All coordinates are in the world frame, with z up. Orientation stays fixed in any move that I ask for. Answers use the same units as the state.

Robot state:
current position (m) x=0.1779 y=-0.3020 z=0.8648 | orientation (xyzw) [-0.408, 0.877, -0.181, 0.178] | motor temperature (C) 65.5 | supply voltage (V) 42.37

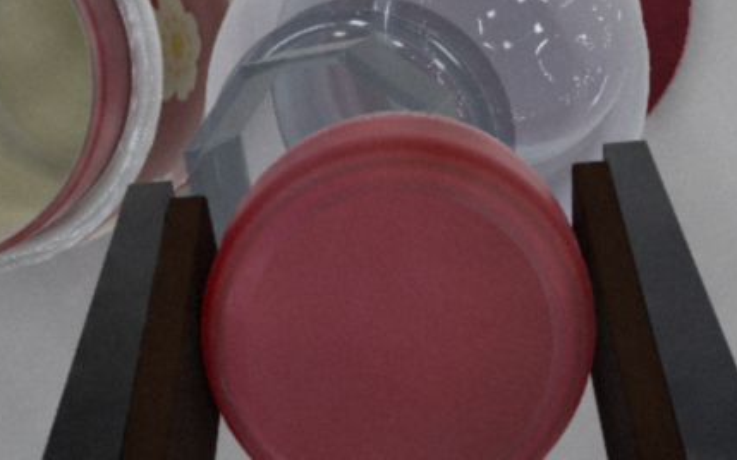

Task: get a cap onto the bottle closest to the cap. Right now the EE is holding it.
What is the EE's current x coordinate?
0.1779 m
